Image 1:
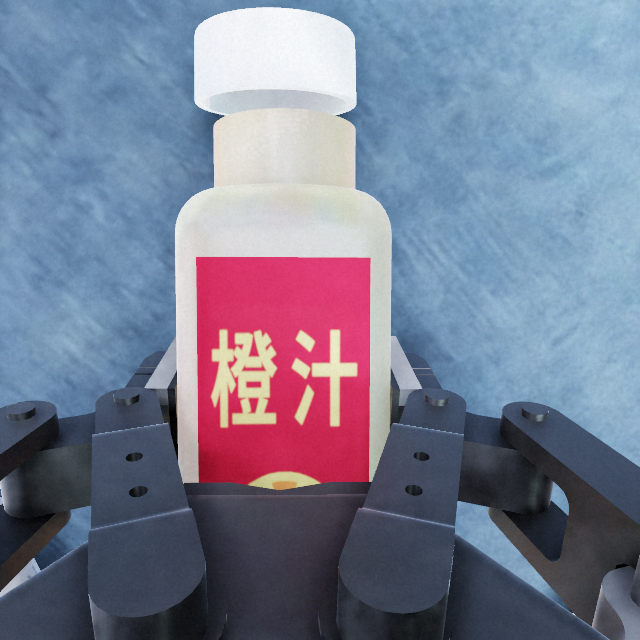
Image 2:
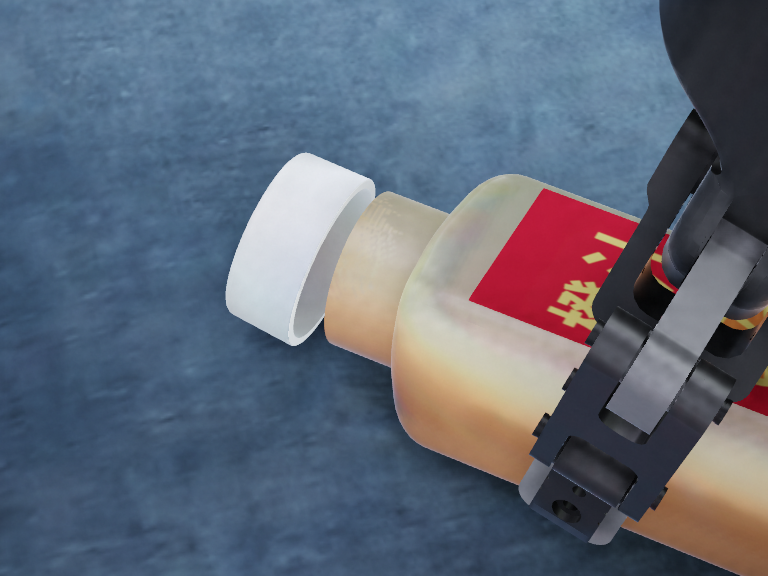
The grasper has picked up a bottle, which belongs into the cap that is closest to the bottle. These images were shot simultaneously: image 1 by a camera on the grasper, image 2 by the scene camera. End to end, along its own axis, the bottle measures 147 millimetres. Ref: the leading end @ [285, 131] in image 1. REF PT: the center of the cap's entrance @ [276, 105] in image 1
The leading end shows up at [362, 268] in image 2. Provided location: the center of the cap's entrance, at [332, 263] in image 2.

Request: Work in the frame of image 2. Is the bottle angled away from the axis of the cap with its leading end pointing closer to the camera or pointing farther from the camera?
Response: Farther

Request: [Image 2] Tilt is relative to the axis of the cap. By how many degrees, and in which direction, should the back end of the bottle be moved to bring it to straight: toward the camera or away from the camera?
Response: 6°, away from the camera
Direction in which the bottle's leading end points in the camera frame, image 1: [0.00, -1.00, -0.06]
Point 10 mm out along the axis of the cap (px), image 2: [374, 283]
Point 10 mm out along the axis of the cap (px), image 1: [276, 147]
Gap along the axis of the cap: 6 mm

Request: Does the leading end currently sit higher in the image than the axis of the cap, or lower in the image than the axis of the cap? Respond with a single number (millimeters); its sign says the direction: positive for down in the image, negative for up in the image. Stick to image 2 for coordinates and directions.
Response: -2

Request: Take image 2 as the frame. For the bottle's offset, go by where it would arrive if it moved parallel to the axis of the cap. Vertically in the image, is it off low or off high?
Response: High

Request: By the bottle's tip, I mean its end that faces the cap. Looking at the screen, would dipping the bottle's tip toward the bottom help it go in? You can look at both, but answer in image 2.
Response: No

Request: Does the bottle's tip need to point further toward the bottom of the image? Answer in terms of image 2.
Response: No
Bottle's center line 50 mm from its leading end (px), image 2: [574, 350]
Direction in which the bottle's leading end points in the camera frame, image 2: [-0.89, -0.35, 0.29]
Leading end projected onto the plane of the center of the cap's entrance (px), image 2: [337, 256]

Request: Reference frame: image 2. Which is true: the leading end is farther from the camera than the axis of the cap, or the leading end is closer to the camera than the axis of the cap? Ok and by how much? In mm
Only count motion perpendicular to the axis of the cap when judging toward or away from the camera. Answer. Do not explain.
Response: Farther, 1 mm

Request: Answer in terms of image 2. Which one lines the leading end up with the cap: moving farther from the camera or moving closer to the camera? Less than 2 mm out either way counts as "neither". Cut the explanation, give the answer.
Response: neither
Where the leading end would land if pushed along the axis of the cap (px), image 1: [284, 105]
